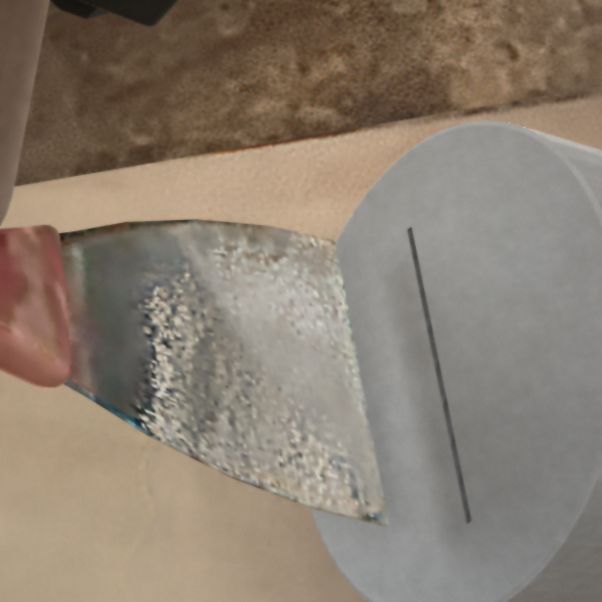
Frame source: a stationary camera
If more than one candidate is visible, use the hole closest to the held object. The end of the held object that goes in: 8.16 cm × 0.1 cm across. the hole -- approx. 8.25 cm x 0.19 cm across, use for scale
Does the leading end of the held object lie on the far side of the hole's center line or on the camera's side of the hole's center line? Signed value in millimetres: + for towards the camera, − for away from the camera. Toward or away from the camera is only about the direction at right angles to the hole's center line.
-13.2
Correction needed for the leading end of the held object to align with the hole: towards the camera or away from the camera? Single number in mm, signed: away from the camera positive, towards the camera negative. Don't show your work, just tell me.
-13.2
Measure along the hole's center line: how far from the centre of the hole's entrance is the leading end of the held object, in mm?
13.8 mm
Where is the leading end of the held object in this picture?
(359, 375)
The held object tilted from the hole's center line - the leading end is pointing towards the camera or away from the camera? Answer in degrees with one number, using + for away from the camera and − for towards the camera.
3
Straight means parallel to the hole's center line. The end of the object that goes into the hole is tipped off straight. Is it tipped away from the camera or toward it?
away
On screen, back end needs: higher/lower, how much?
Lower, 3°
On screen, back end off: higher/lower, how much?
Higher, 3°
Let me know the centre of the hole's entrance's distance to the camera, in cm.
38.8 cm
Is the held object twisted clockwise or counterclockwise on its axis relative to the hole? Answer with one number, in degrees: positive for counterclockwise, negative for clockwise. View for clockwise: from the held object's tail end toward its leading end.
1
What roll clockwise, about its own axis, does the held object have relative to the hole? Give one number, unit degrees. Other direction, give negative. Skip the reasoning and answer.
-1
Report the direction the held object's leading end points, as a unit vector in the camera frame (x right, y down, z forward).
[0.78, 0.20, 0.59]
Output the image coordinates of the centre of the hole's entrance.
(437, 368)
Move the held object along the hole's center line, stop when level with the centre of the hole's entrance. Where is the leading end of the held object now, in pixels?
(402, 383)
